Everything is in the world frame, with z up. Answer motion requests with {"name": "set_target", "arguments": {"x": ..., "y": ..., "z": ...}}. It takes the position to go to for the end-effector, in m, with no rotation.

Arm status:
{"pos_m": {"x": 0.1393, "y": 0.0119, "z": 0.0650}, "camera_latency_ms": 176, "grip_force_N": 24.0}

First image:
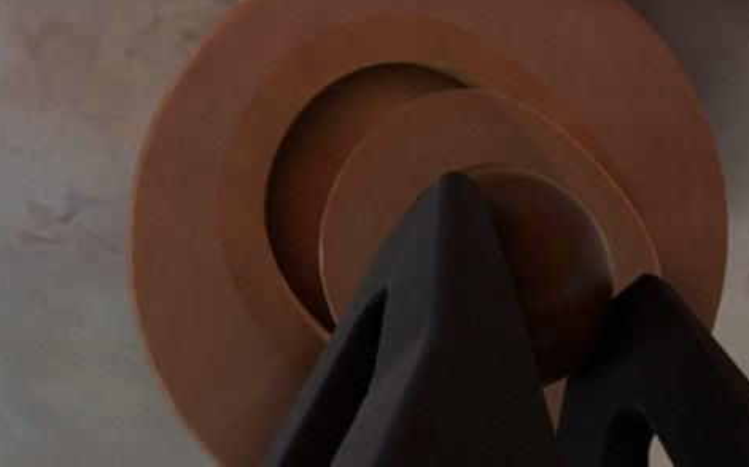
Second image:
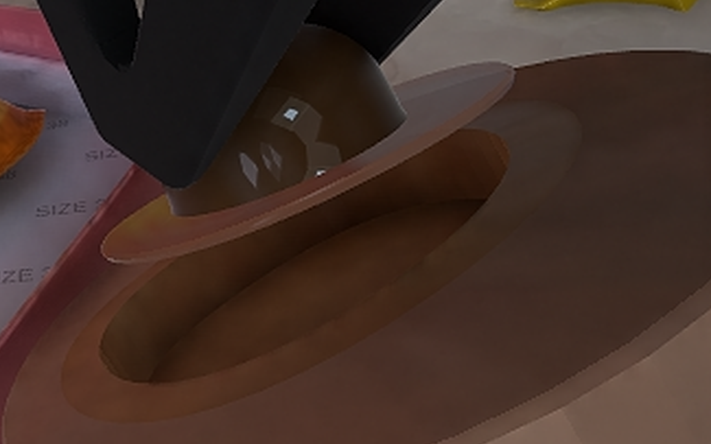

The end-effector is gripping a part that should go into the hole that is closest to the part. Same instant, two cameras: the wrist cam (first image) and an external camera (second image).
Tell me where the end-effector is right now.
{"x": 0.1393, "y": 0.0119, "z": 0.0650}
